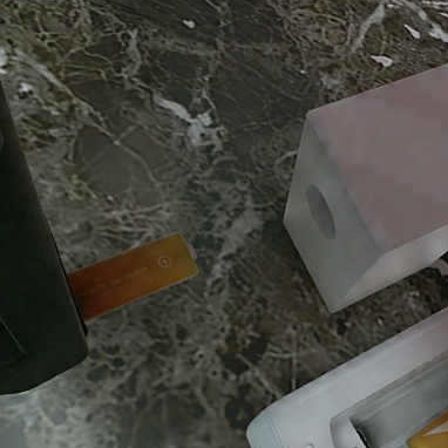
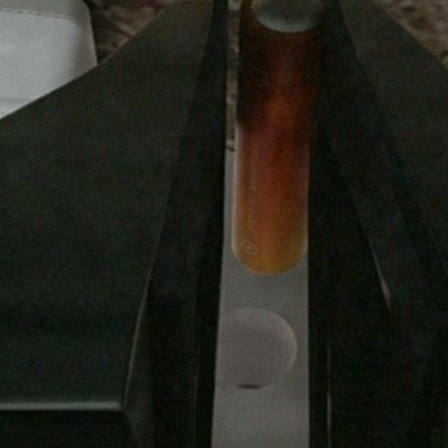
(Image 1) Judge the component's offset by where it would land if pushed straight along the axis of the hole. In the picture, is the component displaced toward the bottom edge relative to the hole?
No

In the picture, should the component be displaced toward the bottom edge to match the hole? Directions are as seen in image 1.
Yes

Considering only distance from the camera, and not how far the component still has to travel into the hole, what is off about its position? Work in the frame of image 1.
It is too close to the camera
